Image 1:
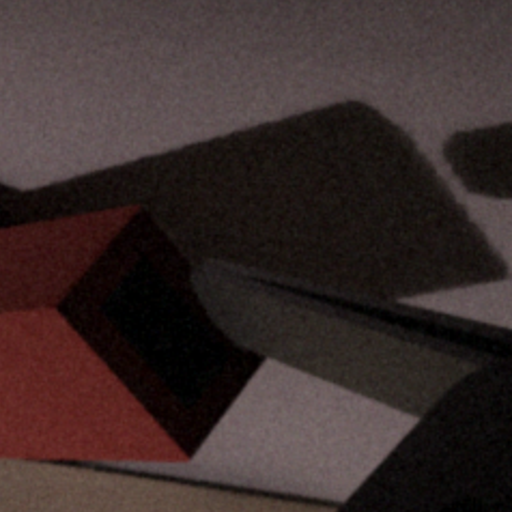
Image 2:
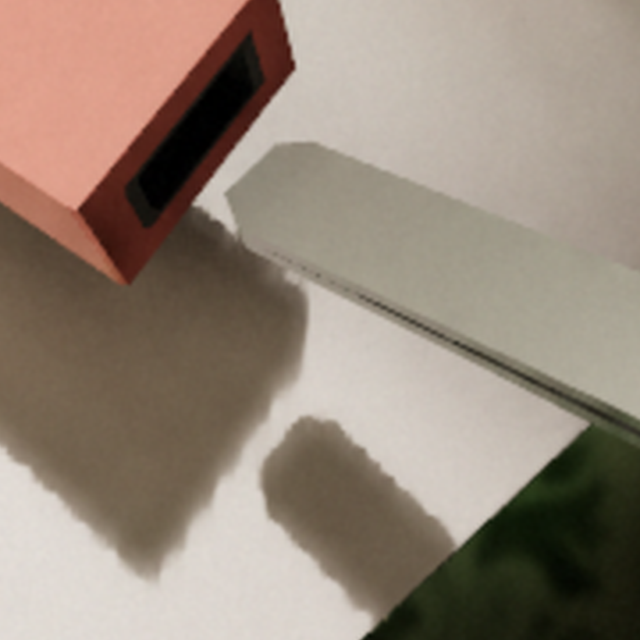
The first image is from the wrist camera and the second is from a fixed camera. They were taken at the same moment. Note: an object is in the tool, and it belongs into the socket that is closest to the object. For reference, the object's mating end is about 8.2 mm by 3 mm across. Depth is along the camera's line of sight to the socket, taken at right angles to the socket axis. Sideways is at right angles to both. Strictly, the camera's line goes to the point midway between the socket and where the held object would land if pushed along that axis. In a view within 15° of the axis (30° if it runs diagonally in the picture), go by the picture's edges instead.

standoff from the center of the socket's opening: 3 mm
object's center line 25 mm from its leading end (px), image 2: [581, 332]
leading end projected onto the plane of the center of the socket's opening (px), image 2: [212, 155]
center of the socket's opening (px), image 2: [198, 131]
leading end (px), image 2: [250, 179]
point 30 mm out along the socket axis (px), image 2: [615, 385]
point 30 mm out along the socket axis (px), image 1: [383, 316]
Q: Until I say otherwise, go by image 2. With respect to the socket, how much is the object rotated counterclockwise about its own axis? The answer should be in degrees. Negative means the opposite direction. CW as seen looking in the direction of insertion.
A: -9
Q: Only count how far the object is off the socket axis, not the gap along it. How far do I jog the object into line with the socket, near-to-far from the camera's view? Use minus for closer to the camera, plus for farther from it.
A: -4 mm
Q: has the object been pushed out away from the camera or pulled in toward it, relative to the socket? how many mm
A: pushed out away from the camera, 4 mm
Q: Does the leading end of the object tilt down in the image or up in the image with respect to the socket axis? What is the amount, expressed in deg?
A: down, 5°
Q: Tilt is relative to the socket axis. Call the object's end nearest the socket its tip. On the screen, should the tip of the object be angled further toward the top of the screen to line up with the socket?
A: Yes
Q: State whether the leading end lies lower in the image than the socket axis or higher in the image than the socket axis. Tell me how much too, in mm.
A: lower, 1 mm
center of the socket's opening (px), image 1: [166, 333]
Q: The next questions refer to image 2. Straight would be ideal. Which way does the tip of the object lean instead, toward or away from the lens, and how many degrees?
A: Away from the lens, 16°
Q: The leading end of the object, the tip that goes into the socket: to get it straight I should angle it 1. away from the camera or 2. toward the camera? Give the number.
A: 2
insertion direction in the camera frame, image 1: [-0.62, 0.11, 0.77]
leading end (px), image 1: [211, 297]
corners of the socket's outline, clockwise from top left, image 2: [241, 47], [254, 89], [156, 215], [136, 179]
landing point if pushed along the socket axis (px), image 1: [190, 299]
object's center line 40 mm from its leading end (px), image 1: [432, 371]
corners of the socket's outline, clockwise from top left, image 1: [147, 267], [220, 352], [185, 398], [110, 313]
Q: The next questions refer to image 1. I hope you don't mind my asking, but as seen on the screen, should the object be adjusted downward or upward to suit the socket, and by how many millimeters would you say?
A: Downward, 3 mm
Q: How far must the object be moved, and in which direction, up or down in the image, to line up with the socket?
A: 3 mm down
